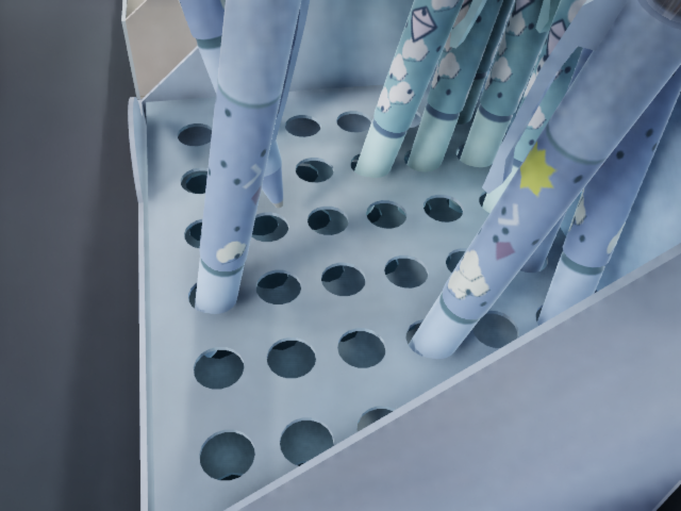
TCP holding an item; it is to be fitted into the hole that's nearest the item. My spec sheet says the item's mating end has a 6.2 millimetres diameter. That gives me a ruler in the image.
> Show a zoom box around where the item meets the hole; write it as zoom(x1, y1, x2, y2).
zoom(220, 140, 330, 250)
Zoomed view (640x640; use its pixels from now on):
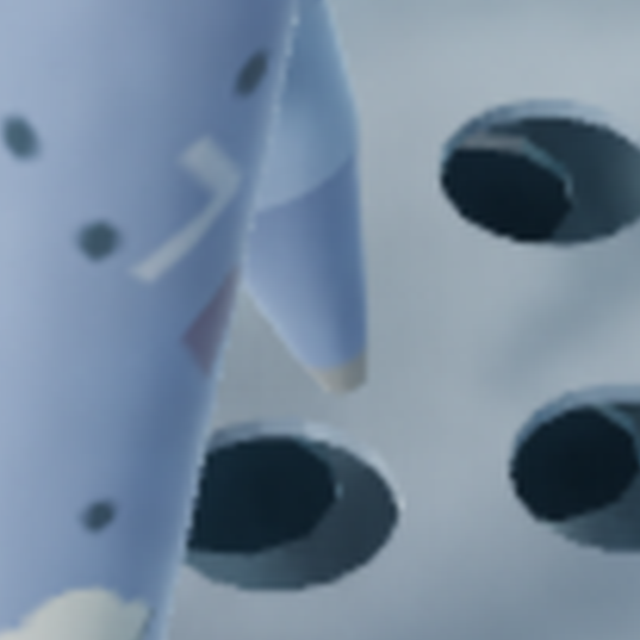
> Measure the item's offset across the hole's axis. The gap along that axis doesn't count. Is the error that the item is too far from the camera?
Yes
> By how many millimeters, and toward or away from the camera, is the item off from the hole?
2 mm away from the camera.
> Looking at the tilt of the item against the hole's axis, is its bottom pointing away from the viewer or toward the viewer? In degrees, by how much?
Toward, 5°
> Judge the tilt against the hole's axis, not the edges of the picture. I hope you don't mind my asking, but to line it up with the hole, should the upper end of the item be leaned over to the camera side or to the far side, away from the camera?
Camera side
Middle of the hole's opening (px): (277, 505)
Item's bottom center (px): (345, 379)
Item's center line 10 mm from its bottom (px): (285, 212)
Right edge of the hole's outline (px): (401, 501)
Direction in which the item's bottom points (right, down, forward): [0.22, 0.72, 0.66]
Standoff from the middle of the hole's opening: 6 mm
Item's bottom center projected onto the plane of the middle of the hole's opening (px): (347, 469)
